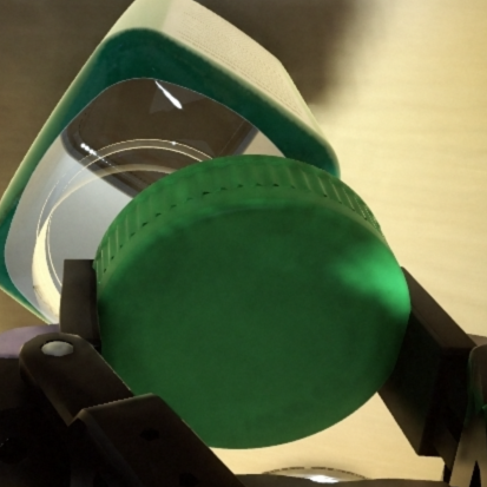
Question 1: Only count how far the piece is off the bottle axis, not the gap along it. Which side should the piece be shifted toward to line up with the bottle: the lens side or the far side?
the far side
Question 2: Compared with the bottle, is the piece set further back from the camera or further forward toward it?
Further forward
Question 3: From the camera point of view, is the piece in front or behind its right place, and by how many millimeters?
In front, 6.7 mm
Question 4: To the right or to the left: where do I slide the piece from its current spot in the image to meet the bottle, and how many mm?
To the left, 20.3 mm
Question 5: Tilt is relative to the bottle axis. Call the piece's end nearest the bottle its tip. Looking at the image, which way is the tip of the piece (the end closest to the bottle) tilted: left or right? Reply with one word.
left
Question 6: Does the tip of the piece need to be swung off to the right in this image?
Yes.
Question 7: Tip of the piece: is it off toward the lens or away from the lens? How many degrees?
Toward the lens, 10°
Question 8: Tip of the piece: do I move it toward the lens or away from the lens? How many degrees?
Away from the lens, 10°
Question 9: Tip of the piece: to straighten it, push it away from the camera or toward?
Away
